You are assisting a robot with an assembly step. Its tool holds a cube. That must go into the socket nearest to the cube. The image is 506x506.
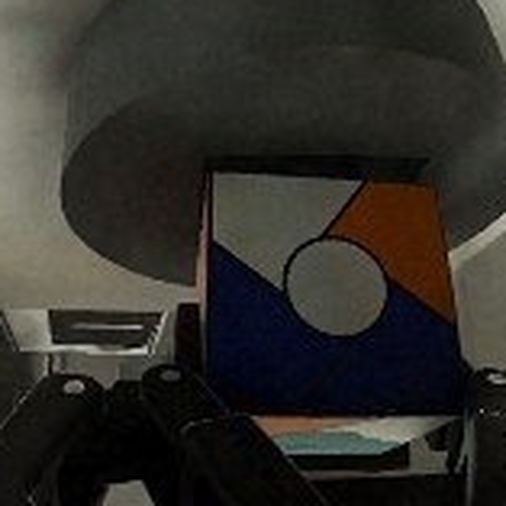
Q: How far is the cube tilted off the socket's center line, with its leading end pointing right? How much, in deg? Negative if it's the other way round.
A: 3
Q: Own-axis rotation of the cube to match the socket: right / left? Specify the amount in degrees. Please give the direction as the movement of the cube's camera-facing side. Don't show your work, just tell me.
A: Left, 2°
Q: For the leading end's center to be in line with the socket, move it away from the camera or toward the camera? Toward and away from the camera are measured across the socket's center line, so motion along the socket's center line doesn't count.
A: Away
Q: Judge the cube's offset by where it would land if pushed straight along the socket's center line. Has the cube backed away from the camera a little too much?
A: No
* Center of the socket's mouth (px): (301, 210)
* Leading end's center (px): (304, 232)
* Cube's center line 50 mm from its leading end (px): (311, 410)
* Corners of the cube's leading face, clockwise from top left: (207, 168), (437, 184), (371, 278), (196, 270)
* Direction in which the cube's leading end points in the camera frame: [0.04, -0.91, 0.41]
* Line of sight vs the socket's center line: 63°
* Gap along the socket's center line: 8.4 mm
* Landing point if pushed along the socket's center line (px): (301, 205)
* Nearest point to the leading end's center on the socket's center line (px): (305, 237)
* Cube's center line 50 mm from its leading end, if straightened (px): (321, 411)
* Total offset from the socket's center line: 3.4 mm
